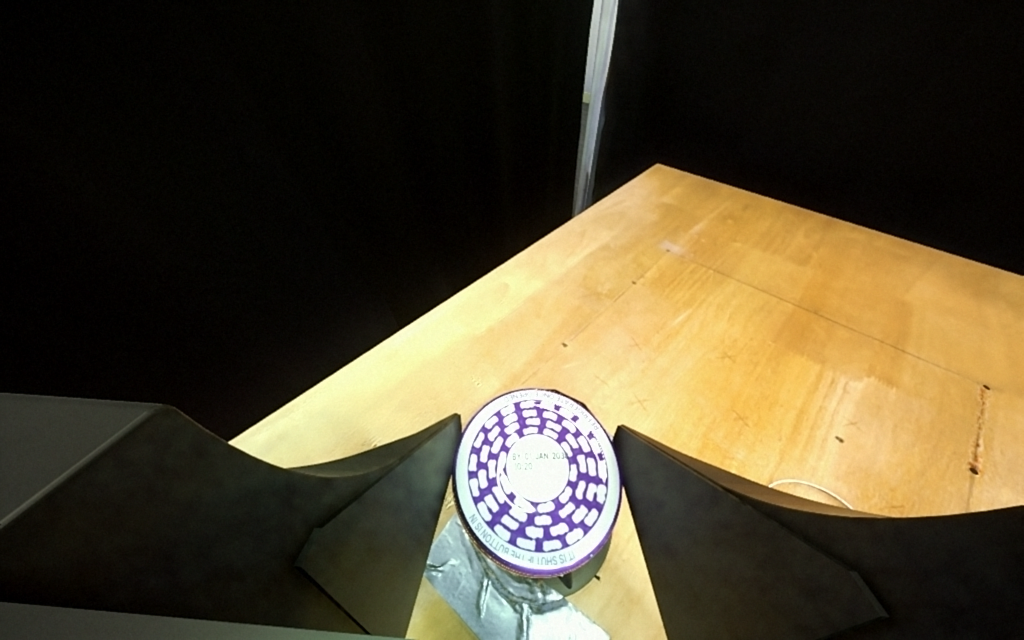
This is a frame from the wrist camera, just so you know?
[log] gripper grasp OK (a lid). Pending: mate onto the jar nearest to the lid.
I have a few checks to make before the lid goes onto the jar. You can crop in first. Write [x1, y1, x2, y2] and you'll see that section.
[350, 230, 760, 640]
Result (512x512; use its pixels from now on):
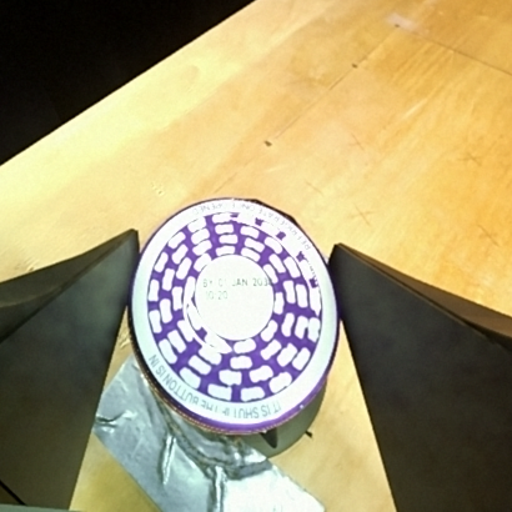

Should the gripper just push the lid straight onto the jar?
No. Tilt the lid's top 6 deg left, pivoting on its leading end. Shift the lid 2.6 mm right and 11.0 mm away from the camera. Then guide it straight on.

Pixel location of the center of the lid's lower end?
(231, 300)

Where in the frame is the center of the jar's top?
(240, 273)

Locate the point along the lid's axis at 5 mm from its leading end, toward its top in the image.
(233, 296)

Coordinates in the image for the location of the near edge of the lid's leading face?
(222, 433)

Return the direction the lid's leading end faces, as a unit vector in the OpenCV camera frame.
[-0.06, 0.61, 0.79]

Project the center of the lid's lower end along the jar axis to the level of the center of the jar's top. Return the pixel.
(231, 306)

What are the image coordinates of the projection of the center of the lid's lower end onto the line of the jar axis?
(241, 266)
